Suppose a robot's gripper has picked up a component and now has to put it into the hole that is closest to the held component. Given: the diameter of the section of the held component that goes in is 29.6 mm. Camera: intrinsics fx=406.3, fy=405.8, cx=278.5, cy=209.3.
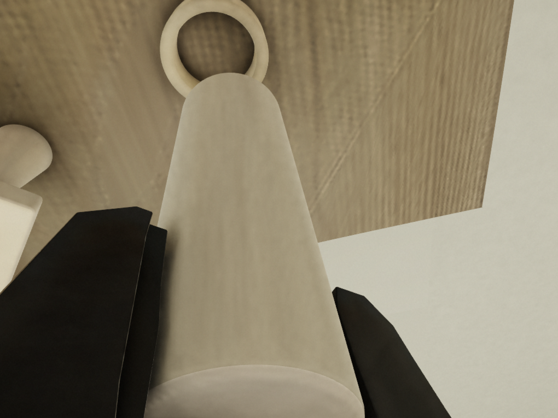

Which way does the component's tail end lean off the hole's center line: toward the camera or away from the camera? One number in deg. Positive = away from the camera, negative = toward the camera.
+1
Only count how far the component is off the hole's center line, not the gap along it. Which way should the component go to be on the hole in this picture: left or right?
left
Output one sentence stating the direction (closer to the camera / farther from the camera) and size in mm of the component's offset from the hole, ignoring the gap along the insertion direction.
The component is 5.5 mm farther from the camera.
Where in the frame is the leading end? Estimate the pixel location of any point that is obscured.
(232, 122)
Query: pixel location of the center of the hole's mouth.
(215, 57)
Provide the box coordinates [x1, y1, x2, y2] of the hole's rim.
[171, 11, 256, 98]
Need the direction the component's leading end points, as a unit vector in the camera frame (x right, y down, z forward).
[-0.09, -0.59, 0.81]
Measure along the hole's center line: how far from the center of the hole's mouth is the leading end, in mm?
Unclear when looking along the axis: probably 38 to 56 mm. A side view would settle it.
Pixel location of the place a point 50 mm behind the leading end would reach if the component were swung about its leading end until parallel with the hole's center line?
(233, 222)
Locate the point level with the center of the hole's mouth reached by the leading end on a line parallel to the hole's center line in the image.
(231, 73)
